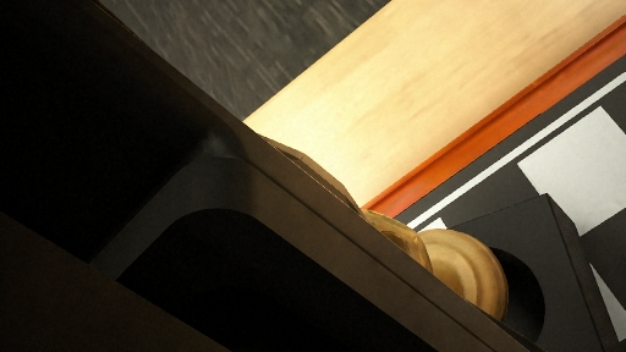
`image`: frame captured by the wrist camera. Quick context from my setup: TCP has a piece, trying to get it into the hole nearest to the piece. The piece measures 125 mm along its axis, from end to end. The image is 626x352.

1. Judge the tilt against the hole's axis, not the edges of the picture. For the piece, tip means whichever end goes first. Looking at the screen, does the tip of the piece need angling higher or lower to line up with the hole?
Lower
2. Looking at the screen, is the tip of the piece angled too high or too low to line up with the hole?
Too high
